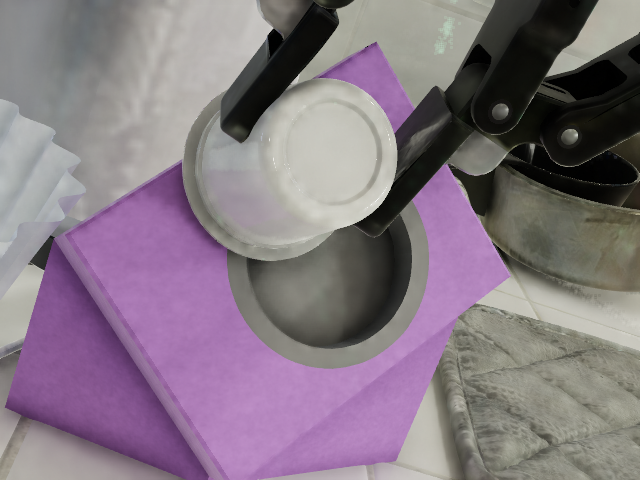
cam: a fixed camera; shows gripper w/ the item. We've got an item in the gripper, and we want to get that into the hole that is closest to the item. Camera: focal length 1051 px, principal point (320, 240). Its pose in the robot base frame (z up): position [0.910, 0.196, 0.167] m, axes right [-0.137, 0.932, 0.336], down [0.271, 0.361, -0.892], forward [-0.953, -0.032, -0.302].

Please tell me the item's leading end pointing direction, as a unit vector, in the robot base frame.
[-0.82, -0.37, -0.44]
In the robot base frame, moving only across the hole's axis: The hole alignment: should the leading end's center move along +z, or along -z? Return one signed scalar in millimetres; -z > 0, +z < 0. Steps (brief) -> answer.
Move toward the bottom of the picture ≈ 27.4 mm, along [0.22, 0.52, -0.82]
Move to the far side ≈ 13.9 mm, along [-0.52, 0.77, 0.35]
z: 27.4 × -0.82 + 13.9 × 0.35 = -17.6 mm
So: 17.6
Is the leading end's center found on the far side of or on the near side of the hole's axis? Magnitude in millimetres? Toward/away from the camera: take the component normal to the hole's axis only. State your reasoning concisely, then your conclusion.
Leading end at (269, 170), hole at (331, 259)
Gap along the axis ≈ 1.2 mm
Pushed straight in, it lands at (268, 170)
Its miss has a component of 46.6 px to the near side
Scale that way ≈ 3.36 px/mm
Offset = 46.6 / 3.36 = 13.9 mm
So: 13.9 mm to the near side
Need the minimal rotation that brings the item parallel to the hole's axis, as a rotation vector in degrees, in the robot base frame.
[0, 0, -1]
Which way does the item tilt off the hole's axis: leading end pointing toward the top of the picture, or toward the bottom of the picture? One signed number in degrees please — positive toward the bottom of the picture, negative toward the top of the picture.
-1
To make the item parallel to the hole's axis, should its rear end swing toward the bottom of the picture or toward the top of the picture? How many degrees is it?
1° up
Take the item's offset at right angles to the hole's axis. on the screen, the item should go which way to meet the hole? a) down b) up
a
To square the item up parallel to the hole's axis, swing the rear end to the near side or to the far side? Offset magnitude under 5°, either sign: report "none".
none
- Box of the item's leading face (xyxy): [182, 80, 351, 260]
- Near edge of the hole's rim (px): (248, 276)
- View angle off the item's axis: 20°
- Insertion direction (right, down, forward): [-0.37, 0.04, 0.93]
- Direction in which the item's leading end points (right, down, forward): [-0.38, 0.04, 0.93]
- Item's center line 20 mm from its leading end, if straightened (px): (294, 162)
